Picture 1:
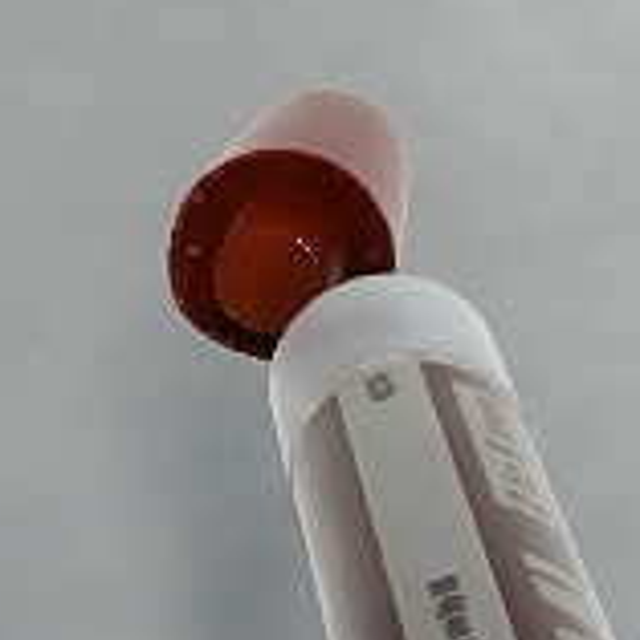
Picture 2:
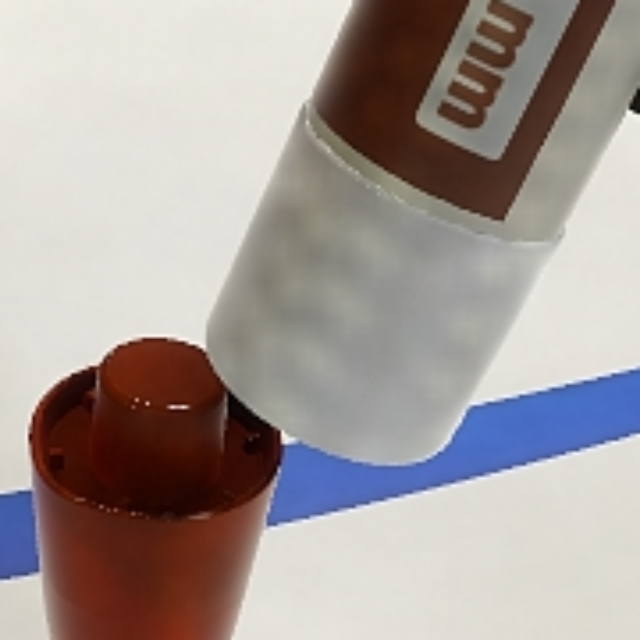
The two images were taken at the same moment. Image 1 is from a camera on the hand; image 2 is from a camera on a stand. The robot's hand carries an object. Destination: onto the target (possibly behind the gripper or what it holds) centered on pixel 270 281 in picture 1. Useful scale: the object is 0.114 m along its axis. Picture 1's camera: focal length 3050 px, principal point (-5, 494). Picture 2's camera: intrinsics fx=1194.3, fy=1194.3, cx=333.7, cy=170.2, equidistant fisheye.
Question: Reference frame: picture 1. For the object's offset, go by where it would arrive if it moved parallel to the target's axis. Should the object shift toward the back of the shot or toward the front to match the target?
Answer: Toward the front

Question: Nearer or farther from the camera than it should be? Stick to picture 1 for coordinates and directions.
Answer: farther

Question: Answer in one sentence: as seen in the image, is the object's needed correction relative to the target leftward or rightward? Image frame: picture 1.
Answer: Its needed correction is leftward.

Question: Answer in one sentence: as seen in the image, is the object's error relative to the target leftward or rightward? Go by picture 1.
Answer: Its error is rightward.

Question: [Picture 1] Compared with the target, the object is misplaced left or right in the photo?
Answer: Right

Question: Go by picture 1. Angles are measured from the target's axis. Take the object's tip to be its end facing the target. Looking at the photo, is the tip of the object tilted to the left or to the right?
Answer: To the left.

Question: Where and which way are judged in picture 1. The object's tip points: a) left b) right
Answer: a

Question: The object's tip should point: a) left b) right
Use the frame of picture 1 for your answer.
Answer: b
